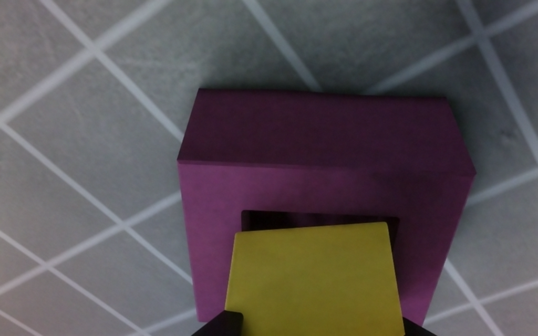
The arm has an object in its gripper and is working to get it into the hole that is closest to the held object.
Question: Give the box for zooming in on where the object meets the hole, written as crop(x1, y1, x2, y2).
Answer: crop(150, 16, 470, 336)
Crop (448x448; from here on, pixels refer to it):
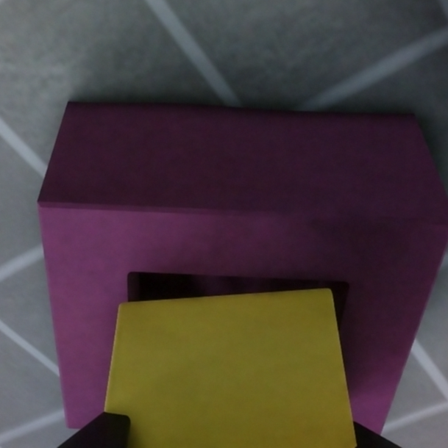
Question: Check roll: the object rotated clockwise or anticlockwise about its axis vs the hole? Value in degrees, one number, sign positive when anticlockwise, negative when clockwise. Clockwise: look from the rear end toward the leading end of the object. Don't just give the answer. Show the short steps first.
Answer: Across its leading end, its midline runs from (139, 364) to (336, 353)
Matched to the hole, that would run from (137, 354) to (335, 364)
So it's rolled about 10° anticlockwise
So: +10
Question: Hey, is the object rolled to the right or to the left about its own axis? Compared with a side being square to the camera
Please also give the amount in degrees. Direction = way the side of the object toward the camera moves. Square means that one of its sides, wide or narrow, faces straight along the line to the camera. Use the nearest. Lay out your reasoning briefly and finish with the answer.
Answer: Across its leading end, its midline runs from (139, 364) to (336, 353)
Square to the camera, that would run from (138, 359) to (336, 359)
So it's rolled about 5° to the left
So: 5 deg left
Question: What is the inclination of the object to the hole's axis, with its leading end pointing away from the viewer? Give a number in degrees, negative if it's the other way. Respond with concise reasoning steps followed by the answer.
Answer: If it were straight, the object would be seen about 51° from end-on
It's seen about 54° from end-on
Its rear end leans 54 - 51 = 3° away from the viewer, so its leading end points toward the viewer
So: -3
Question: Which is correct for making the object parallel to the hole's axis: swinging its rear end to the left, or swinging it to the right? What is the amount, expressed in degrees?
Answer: 0 deg
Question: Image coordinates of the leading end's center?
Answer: (236, 359)
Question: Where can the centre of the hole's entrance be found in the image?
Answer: (231, 350)
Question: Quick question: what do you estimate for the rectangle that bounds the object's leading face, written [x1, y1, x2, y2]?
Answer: [118, 285, 338, 418]
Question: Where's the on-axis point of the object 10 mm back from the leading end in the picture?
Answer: (237, 409)
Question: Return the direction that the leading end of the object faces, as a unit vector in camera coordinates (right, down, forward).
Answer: [0.06, -0.67, 0.74]
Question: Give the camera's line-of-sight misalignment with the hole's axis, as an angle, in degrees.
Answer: 50
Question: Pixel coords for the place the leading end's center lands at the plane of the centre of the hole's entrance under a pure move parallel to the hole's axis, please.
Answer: (235, 350)
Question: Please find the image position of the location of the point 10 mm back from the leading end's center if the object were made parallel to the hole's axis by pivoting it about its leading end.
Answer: (237, 407)
